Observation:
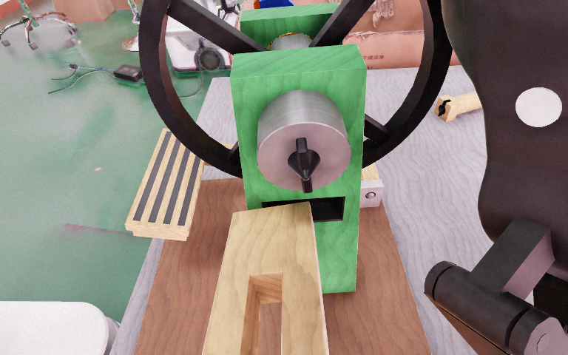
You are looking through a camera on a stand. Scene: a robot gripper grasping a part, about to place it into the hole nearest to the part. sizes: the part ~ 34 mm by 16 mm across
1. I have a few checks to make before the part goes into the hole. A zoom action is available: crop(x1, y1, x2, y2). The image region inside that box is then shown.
crop(150, 115, 390, 355)
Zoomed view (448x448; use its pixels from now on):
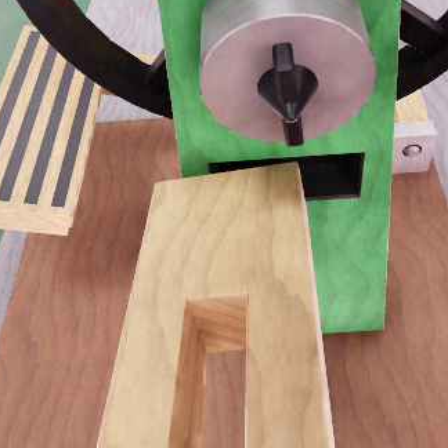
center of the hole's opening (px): (287, 181)
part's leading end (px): (232, 195)
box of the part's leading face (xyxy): [154, 159, 307, 229]
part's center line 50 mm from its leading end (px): (223, 393)
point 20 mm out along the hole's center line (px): (295, 255)
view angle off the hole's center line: 53 degrees
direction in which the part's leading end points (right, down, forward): [0.00, -0.54, 0.84]
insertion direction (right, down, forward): [-0.03, -0.73, 0.69]
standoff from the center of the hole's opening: 2.2 mm
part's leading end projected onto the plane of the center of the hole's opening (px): (231, 188)
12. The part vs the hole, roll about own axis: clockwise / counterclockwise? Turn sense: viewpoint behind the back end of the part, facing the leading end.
counterclockwise
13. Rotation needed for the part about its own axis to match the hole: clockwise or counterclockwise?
clockwise
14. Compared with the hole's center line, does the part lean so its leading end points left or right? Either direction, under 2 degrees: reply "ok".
ok
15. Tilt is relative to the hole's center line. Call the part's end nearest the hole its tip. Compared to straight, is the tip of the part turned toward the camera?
No
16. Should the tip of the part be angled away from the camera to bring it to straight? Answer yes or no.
no
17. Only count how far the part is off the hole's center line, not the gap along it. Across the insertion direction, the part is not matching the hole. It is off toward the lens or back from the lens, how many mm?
Back from the lens, 1.8 mm.
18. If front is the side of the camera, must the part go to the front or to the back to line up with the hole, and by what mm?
To the front, 1.8 mm.
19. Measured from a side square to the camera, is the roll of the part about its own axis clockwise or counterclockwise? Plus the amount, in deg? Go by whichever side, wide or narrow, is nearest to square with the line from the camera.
counterclockwise, 14 degrees
